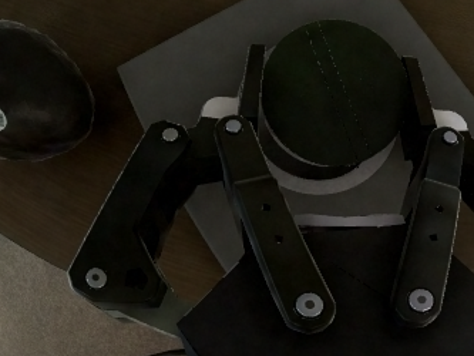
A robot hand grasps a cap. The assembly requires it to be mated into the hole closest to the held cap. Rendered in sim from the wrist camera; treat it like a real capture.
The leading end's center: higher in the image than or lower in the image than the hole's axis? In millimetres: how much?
4.3 mm higher
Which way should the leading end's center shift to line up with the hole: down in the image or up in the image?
down
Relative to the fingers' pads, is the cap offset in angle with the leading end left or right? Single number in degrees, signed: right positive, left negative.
0
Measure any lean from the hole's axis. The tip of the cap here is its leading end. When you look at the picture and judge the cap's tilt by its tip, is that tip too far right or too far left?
The tip is too far left.
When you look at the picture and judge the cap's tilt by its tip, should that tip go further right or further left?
The tip should go further right.
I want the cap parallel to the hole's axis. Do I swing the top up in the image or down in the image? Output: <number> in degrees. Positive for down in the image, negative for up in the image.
-4
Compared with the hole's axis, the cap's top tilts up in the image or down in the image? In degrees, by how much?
4 degrees down
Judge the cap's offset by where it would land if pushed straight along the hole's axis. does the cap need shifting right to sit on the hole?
no
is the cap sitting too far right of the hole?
yes
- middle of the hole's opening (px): (317, 112)
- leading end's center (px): (328, 99)
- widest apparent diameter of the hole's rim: 137 px
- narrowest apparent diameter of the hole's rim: 131 px
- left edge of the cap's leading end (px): (261, 95)
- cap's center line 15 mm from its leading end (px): (334, 93)
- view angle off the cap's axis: 12 degrees
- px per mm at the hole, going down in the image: 2.3
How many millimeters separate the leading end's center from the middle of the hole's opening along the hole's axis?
Unclear from nearly end-on: roughly 1 to 19 mm. A side view would help.
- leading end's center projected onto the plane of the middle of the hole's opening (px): (327, 102)
